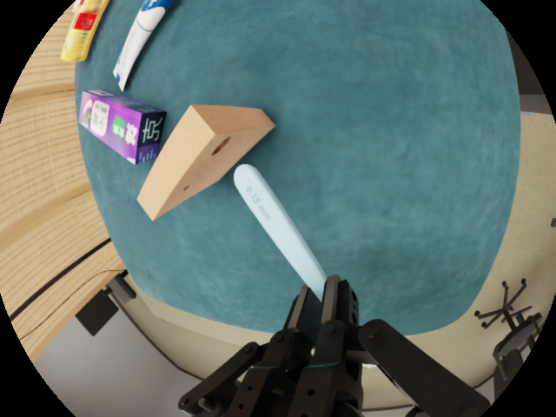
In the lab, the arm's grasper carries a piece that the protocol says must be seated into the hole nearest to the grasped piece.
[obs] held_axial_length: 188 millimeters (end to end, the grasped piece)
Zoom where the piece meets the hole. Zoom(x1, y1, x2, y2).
zoom(190, 100, 340, 250)
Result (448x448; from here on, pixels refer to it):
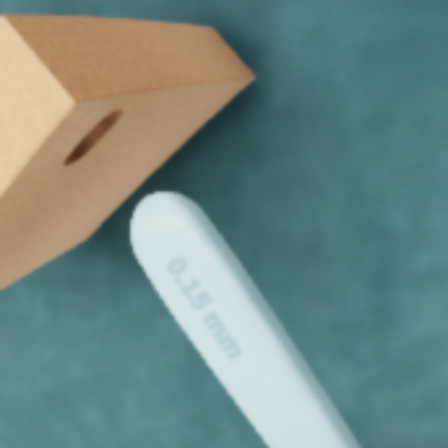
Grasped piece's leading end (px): (145, 197)
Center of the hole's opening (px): (93, 137)
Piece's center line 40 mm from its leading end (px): (269, 386)
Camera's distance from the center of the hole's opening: 11.5 cm
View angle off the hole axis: 75 deg
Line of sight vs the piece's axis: 83 deg
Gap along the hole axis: 16.4 mm
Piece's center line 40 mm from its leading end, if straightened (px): (291, 370)
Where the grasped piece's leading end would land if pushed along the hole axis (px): (88, 128)

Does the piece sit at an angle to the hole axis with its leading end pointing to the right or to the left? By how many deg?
Right, 7 deg

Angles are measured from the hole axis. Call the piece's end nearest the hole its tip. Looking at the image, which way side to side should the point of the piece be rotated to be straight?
Left

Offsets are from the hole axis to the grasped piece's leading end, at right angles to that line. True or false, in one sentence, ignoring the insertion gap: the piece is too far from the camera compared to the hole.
False, it is not too far from the camera.
